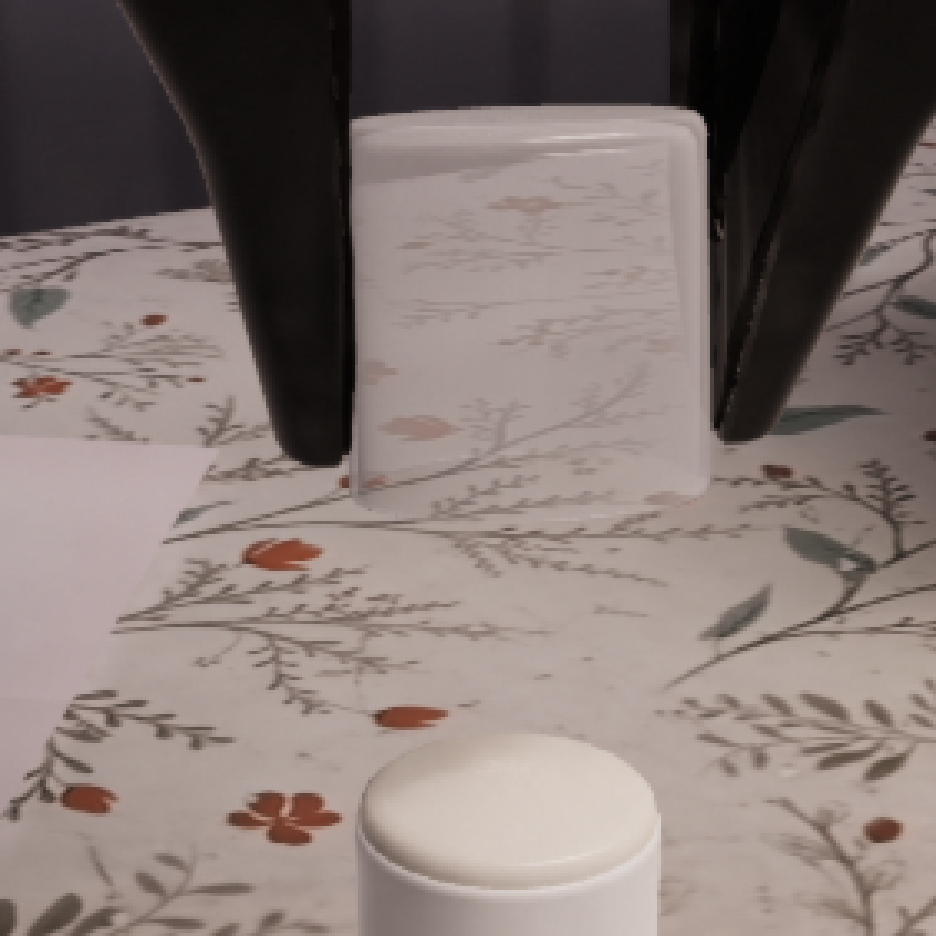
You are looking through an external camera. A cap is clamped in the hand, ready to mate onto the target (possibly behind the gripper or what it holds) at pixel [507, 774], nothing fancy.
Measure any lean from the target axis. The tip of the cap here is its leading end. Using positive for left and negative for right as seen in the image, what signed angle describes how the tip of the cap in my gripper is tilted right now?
-2°
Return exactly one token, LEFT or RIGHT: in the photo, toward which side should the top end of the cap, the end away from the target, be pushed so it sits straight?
RIGHT
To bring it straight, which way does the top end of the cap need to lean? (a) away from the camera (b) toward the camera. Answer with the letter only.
b
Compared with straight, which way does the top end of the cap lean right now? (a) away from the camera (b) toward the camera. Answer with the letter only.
a
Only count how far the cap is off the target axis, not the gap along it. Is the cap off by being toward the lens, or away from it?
Away from the lens, 0.9 mm.
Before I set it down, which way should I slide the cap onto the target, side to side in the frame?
Left
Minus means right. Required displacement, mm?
1.4 mm
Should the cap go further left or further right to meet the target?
left
